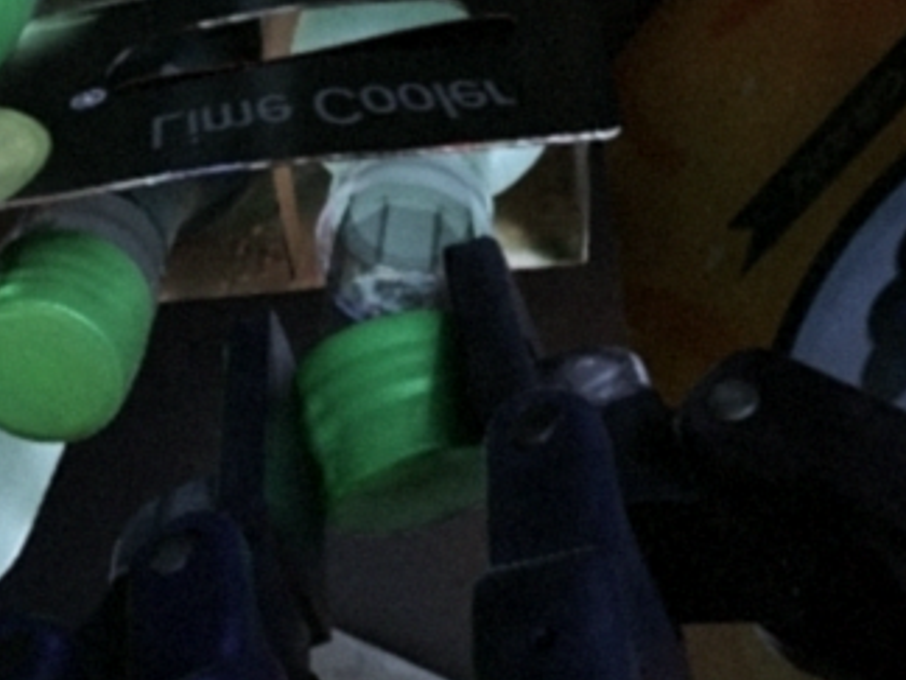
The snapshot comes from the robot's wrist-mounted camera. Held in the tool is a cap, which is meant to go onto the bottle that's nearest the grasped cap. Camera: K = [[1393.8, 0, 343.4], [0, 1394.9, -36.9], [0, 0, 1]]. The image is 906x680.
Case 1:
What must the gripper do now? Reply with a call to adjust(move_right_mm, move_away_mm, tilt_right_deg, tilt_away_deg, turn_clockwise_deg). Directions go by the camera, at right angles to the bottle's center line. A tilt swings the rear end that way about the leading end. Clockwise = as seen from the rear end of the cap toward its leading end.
adjust(0.6, 0.0, -21, -25, 0)
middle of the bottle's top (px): x=396, y=322
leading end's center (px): x=386, y=359
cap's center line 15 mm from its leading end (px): x=418, y=474
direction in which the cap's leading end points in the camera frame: [-0.23, -0.73, 0.64]
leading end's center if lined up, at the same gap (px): x=391, y=359
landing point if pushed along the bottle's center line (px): x=391, y=322
